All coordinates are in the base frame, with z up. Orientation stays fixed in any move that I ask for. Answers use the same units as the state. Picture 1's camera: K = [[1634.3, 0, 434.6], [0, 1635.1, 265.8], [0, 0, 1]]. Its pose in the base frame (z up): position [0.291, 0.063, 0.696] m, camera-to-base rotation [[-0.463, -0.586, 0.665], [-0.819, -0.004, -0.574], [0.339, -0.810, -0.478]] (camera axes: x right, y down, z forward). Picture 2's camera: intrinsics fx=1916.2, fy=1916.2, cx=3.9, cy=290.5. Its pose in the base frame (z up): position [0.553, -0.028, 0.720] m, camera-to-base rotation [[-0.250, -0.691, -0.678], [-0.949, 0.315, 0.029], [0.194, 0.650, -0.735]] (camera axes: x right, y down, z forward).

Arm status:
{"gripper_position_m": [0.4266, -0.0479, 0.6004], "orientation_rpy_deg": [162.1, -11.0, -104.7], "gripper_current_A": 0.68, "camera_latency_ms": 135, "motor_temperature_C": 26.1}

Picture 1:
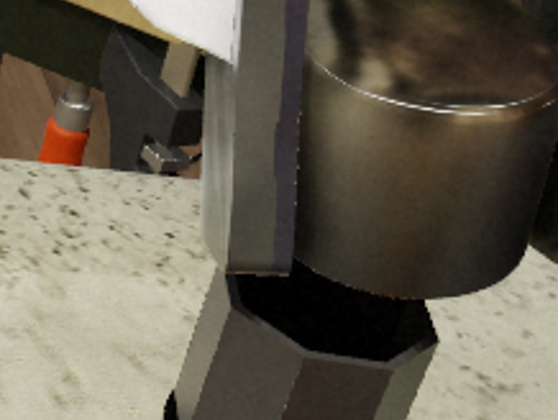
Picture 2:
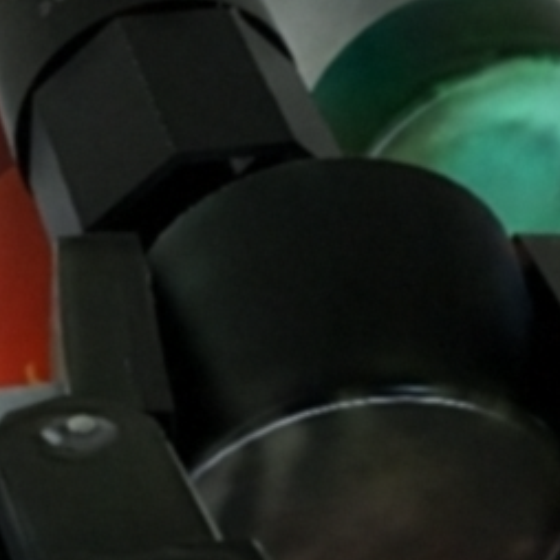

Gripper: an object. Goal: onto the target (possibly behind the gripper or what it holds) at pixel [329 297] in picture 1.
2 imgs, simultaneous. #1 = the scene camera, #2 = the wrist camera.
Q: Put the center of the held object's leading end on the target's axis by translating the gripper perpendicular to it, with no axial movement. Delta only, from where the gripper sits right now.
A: [-0.0021, 0.0063, 0.0000]

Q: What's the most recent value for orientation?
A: [162.1, -11.0, -104.7]

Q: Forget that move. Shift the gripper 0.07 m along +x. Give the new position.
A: [0.4966, -0.0479, 0.6004]
